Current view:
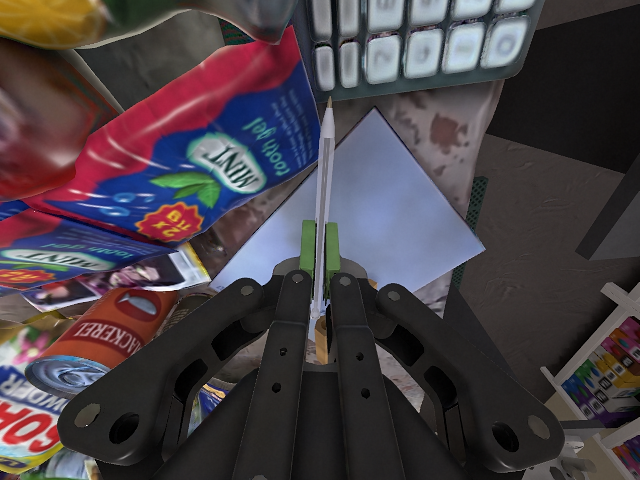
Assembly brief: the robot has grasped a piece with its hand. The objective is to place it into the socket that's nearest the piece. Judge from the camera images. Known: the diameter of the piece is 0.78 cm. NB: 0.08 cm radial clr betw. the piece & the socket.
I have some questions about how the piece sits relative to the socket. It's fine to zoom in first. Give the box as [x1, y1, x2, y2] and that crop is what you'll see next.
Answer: [260, 250, 360, 350]
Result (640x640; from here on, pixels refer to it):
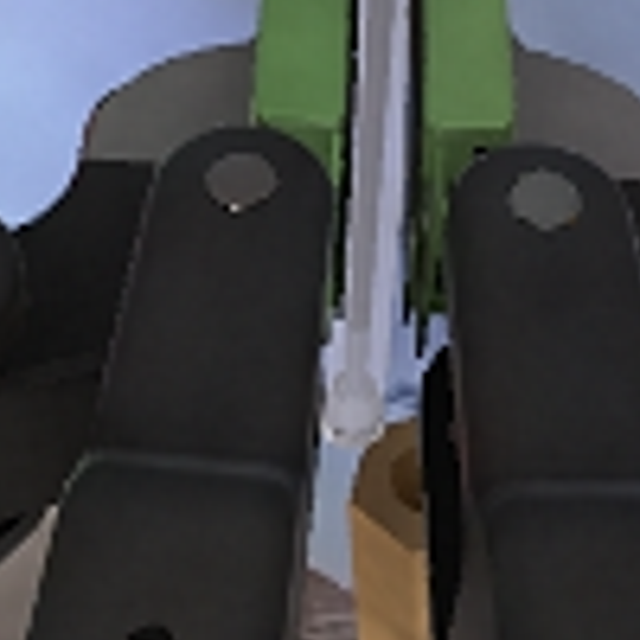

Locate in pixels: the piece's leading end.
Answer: (351,424)

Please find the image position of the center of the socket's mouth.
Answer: (430,477)

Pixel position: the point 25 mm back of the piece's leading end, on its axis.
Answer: (361,277)

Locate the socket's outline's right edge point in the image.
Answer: (471,474)

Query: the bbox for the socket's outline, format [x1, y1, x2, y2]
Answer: [390, 441, 470, 514]

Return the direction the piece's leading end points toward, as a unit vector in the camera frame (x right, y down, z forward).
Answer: [-0.06, 0.83, 0.56]

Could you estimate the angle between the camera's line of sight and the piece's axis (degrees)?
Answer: 37

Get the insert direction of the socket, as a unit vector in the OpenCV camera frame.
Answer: [0.04, 0.82, 0.56]

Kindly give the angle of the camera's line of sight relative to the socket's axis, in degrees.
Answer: 35

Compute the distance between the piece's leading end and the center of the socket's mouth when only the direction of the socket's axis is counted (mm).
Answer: 4.2

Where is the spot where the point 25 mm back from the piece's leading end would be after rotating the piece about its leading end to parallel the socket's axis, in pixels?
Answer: (340,278)

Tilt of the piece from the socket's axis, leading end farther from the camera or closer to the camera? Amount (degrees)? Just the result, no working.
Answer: 0°

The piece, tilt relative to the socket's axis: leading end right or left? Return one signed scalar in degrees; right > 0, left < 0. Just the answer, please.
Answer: -5

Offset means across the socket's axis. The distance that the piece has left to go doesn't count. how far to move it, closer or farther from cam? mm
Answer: closer, 4.7 mm
